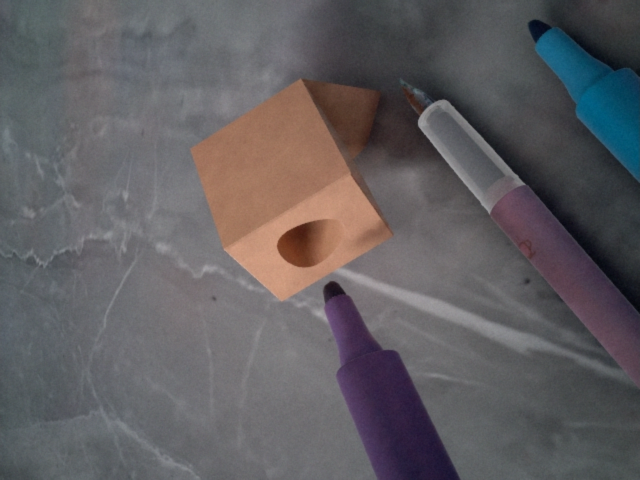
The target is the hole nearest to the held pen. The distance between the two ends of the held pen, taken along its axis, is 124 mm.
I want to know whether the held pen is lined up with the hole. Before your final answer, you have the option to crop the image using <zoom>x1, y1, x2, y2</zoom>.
<zoom>110, 100, 490, 480</zoom>
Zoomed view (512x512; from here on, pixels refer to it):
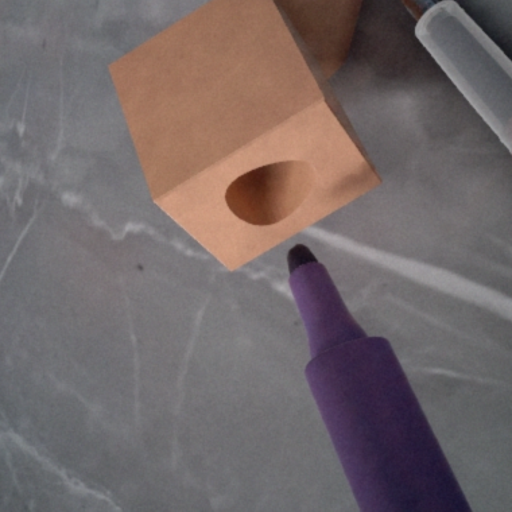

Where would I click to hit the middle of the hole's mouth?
(271,192)

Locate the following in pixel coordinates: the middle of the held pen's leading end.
(295,244)

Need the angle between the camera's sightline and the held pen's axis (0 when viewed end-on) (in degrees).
55

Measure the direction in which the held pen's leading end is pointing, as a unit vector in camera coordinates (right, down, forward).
[-0.33, -0.72, 0.62]

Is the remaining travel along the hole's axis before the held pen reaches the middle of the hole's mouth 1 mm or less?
no

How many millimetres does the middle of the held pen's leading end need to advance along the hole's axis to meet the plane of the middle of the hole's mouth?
9.2 mm

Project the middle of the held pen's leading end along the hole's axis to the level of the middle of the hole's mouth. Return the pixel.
(279,208)

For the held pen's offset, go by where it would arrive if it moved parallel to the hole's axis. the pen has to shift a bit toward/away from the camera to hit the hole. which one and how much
toward, 5.3 mm

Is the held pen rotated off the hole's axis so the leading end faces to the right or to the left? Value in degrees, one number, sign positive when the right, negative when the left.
0

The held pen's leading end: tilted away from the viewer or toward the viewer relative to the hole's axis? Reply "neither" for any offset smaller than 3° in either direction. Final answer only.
neither
